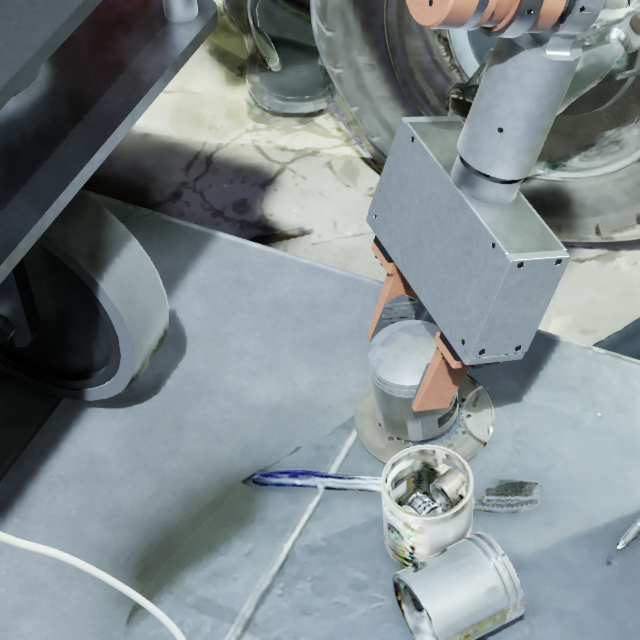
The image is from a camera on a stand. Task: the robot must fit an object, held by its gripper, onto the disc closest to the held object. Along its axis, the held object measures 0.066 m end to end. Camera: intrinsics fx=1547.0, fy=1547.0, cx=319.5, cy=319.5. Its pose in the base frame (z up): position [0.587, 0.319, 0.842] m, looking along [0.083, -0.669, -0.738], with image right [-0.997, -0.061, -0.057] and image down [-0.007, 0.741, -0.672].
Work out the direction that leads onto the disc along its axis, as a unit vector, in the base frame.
[0.00, 0.00, -1.00]
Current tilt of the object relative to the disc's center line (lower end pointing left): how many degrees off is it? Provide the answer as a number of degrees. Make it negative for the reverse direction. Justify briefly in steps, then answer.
Lower end at (417, 407)
50 mm back along its center line: (411, 361)
If it were straight, that would be at (416, 360)
The difference has a component of 4.5 px left
At about 1.5 px/mm, that's 4.5 / 1.5 = 3.0 mm
Its upper end leans asin(3.0 / 50) = 3° that way, so its lower end points right
Final answer: -3
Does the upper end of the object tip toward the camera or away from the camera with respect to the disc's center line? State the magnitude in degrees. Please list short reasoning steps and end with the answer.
If it were straight, the object would be seen about 39° from end-on
It's seen about 38° from end-on
Its upper end leans 39 - 38 = 1° toward the camera, so its lower end points away from the camera
Final answer: 1 degree toward
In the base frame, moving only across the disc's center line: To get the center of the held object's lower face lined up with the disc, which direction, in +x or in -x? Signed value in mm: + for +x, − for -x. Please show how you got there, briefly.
Move right ≈ 4.8 mm, along [-1.00, -0.03, 0.00]
Move away from the camera ≈ -2.3 mm, along [0.03, -1.00, 0.00]
x: 4.8 × -1.0 + -2.3 × 0.03 = -4.9 mm
Final answer: -4.9
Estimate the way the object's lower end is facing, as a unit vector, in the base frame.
[-0.06, -0.02, -1.00]
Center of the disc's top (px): (424, 415)
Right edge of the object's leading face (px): (458, 405)
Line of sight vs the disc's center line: 39 degrees
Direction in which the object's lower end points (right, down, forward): [0.12, 0.66, 0.74]
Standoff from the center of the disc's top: 6.2 mm
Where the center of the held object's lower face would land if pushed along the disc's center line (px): (417, 413)
